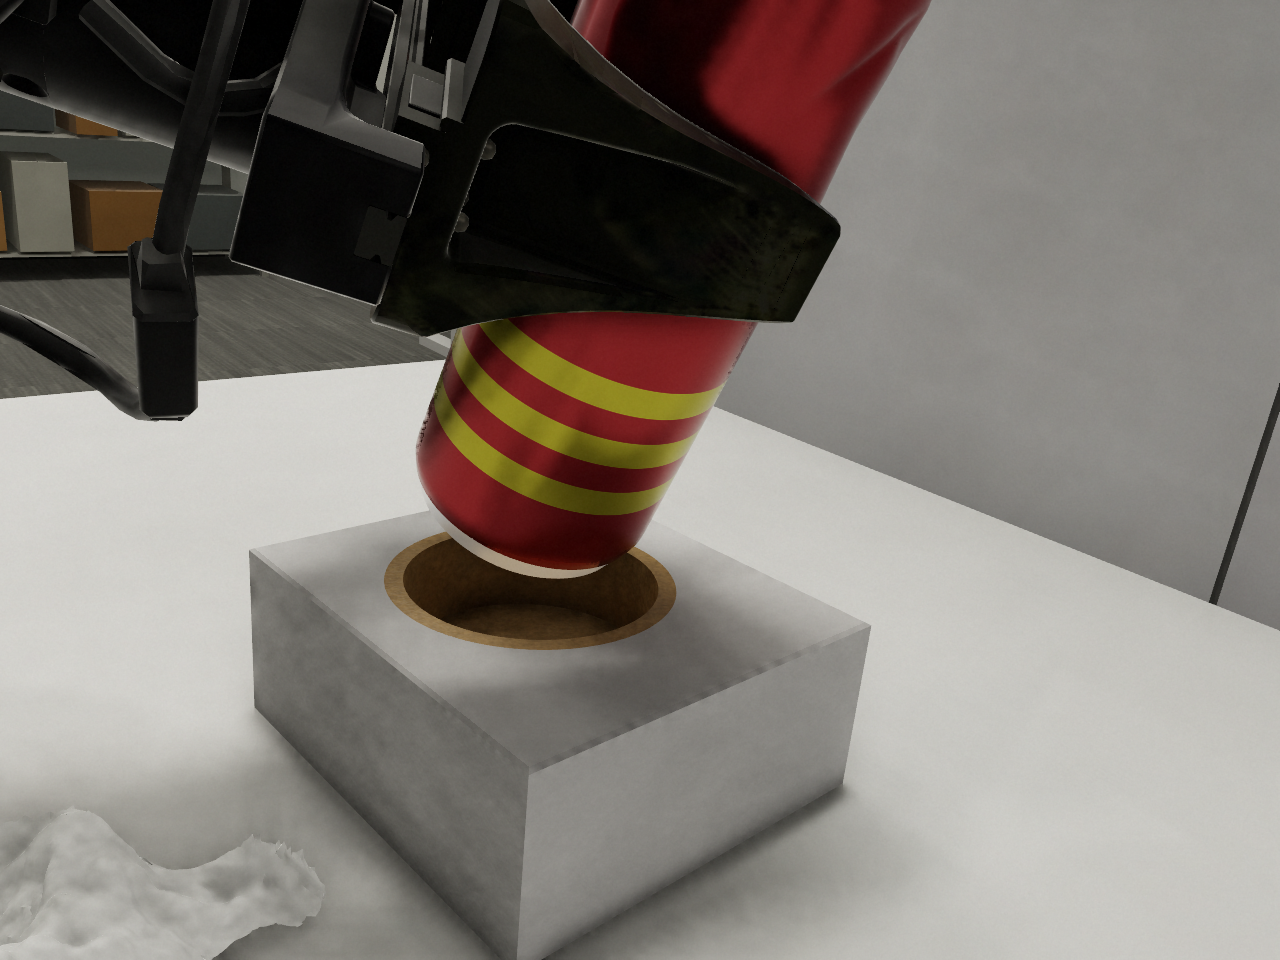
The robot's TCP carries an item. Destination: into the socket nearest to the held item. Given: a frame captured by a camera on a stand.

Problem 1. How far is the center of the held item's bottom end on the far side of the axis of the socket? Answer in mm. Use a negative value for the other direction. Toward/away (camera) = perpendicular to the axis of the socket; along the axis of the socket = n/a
13
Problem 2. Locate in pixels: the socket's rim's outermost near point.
[529, 639]
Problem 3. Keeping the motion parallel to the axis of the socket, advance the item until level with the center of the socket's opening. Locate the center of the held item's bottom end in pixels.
[518, 555]
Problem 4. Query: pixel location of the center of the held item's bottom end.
[521, 507]
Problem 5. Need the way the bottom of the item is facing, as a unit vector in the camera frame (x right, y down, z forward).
[-0.39, 0.75, 0.53]
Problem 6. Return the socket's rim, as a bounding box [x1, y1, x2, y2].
[403, 529, 658, 639]
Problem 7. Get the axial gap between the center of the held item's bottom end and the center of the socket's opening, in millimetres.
12 mm
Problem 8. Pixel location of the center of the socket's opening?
[532, 578]
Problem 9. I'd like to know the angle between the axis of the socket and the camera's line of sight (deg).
65 deg
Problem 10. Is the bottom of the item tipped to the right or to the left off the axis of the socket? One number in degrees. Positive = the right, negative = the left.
-17
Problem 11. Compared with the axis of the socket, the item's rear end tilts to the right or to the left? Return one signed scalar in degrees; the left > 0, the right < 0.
-17
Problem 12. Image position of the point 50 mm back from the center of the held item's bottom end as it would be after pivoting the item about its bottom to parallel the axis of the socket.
[533, 299]
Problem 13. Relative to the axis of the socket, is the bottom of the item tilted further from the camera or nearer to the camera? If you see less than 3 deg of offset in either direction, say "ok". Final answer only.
Further
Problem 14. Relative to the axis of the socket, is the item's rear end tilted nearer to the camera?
Yes
